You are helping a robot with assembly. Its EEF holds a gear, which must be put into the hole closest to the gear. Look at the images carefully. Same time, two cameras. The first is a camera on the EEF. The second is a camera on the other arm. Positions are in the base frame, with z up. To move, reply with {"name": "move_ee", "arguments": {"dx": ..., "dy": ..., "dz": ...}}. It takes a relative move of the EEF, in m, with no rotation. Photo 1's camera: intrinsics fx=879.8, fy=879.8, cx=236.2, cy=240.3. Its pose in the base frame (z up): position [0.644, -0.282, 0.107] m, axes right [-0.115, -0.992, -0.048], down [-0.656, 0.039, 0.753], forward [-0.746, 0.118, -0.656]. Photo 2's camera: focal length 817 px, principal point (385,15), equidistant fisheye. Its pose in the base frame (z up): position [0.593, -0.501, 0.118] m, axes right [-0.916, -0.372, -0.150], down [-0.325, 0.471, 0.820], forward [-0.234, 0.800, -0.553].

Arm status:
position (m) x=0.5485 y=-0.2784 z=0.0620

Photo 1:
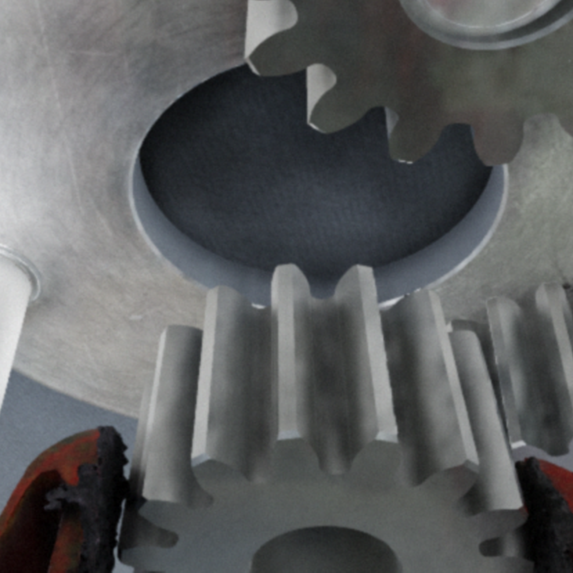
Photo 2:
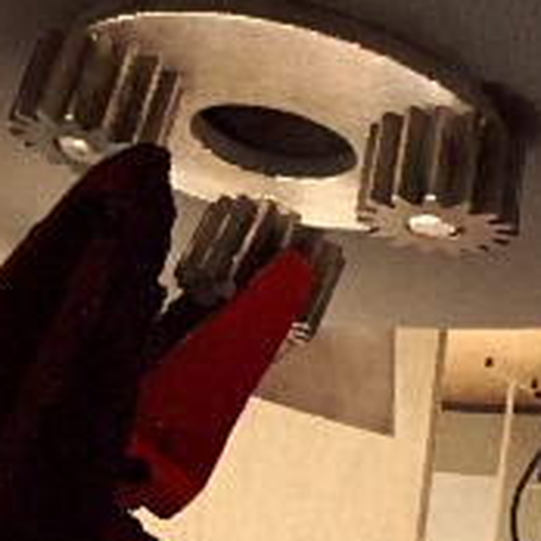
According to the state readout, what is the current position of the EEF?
x=0.5485 y=-0.2784 z=0.0620
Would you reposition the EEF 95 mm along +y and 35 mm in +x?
{"name": "move_ee", "arguments": {"dx": 0.0350, "dy": 0.0950, "dz": 0.0000}}
